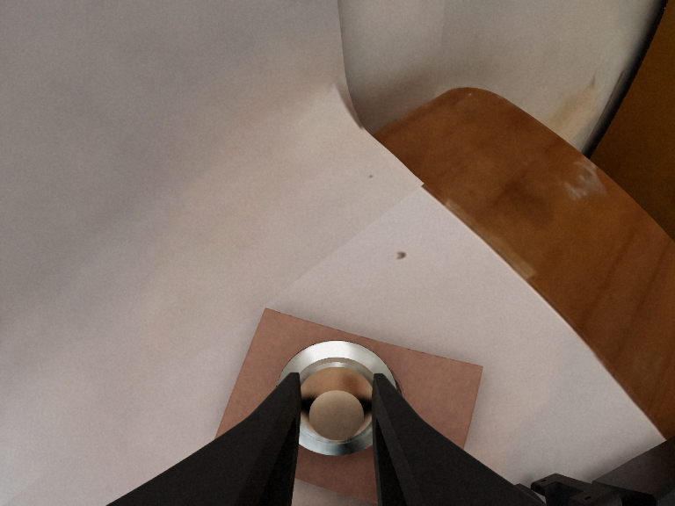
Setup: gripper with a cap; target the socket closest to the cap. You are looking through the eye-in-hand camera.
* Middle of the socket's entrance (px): (357, 402)
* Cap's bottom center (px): (336, 399)
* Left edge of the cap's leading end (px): (275, 399)
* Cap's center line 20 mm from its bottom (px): (336, 415)
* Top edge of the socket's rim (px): (356, 356)
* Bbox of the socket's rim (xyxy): [309, 356, 405, 449]
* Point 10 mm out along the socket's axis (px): (356, 401)
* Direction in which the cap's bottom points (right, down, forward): [-0.01, 0.16, 0.99]
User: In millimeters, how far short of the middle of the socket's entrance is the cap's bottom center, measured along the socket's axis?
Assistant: Unclear from nearly end-on: roughly 25 to 42 mm. A look from the side would help.
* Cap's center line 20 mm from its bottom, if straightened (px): (330, 395)
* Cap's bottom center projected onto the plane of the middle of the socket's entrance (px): (344, 403)
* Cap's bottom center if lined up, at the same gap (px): (353, 398)
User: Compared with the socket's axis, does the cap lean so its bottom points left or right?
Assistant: Left
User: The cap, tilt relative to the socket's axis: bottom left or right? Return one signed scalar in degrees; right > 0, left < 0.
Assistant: -6
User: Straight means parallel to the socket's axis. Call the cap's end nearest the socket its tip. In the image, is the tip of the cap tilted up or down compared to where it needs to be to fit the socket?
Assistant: up
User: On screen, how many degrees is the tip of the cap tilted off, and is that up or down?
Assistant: 19°, up
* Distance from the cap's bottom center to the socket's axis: 6.3 mm
